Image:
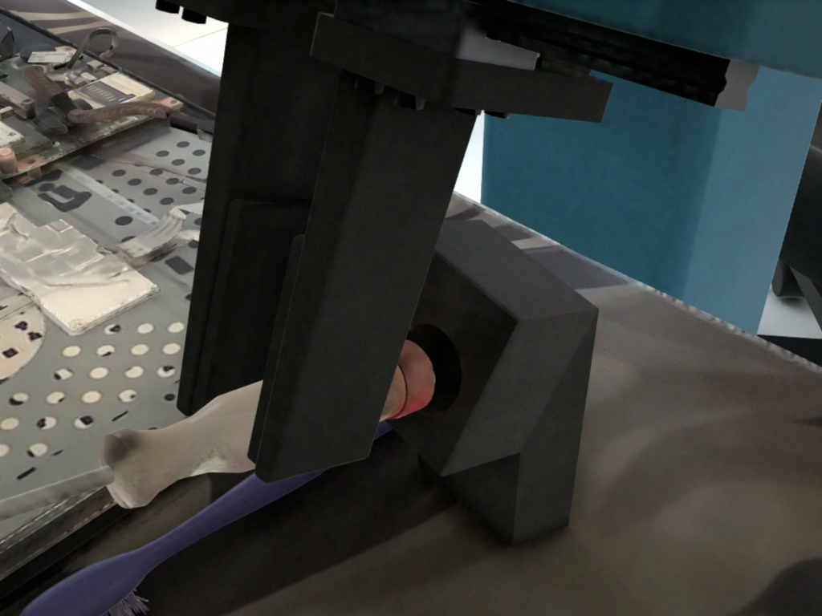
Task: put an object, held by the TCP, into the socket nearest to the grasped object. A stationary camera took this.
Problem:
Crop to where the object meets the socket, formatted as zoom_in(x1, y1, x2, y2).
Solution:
zoom_in(200, 160, 580, 540)
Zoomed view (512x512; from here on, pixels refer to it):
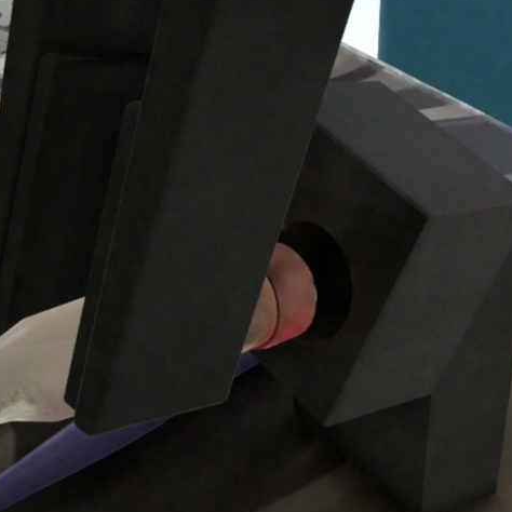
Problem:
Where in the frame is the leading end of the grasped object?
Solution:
[288, 287]
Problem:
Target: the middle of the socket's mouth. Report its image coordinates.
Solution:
[303, 282]
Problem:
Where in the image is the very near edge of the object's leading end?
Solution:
[320, 281]
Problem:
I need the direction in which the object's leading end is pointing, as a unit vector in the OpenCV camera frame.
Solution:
[0.71, -0.19, 0.68]
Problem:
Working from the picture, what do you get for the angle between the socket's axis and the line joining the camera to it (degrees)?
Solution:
43
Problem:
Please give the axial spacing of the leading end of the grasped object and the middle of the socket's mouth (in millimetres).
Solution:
3.8
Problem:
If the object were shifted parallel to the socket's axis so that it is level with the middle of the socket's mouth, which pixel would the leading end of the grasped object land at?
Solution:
[304, 283]
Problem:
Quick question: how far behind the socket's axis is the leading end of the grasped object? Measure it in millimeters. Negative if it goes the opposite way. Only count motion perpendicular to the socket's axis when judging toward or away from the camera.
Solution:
-0.2
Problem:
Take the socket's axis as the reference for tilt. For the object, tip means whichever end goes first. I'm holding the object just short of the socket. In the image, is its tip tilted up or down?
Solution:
Up
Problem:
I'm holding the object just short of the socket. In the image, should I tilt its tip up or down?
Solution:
Down
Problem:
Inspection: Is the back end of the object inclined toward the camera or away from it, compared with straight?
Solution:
The back end is inclined 5° away from the camera.
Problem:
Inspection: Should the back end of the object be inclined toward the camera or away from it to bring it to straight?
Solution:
The back end should be inclined 5° toward the camera.
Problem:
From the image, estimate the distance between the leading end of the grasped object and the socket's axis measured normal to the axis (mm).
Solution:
0.3
